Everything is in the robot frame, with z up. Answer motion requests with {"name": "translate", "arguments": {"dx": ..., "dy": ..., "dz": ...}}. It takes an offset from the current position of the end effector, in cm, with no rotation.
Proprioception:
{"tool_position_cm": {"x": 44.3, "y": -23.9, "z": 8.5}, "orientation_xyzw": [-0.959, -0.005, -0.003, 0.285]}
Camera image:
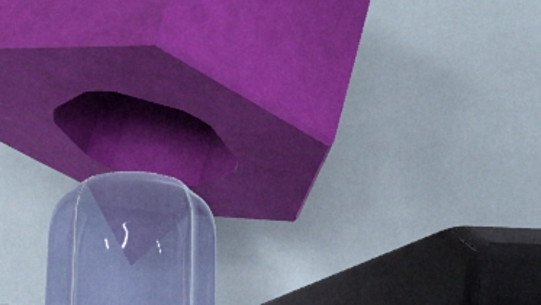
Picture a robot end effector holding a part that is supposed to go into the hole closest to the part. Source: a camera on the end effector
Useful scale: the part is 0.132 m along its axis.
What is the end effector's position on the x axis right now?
44.3
